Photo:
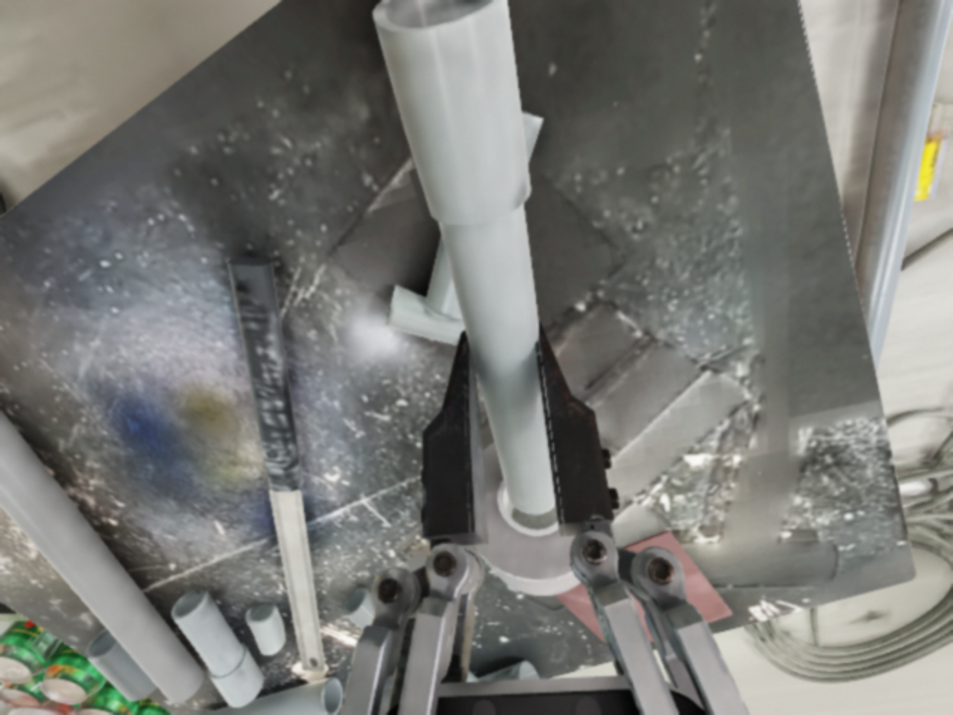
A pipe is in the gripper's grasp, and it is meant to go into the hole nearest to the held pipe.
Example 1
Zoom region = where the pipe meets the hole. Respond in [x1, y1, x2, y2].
[430, 330, 680, 580]
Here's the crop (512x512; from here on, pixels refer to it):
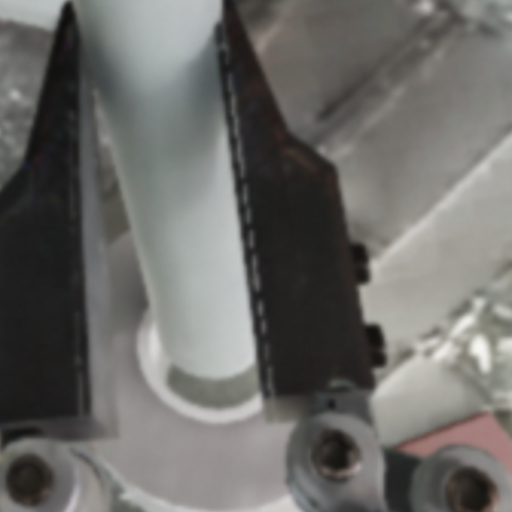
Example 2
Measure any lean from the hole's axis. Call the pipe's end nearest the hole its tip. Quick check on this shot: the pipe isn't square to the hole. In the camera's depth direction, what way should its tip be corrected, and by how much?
Away from the camera, 15°
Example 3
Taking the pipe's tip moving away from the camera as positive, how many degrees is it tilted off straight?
-15°
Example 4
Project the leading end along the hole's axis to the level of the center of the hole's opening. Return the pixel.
(213, 350)
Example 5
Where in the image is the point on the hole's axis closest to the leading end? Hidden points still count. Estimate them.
(209, 330)
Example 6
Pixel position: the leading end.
(210, 334)
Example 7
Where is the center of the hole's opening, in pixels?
(212, 346)
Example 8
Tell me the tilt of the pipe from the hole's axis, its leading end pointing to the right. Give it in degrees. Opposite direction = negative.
0
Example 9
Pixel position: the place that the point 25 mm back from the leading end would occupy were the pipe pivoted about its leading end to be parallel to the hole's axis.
(202, 294)
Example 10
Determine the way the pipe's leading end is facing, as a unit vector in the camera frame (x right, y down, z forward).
[0.18, 0.72, 0.67]
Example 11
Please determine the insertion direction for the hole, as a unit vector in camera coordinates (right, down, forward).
[0.15, 0.52, 0.84]
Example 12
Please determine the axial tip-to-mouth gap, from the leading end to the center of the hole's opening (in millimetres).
11.7 mm
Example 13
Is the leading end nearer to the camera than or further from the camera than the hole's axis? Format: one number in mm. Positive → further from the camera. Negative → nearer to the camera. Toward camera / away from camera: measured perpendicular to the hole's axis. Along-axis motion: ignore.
-0.9
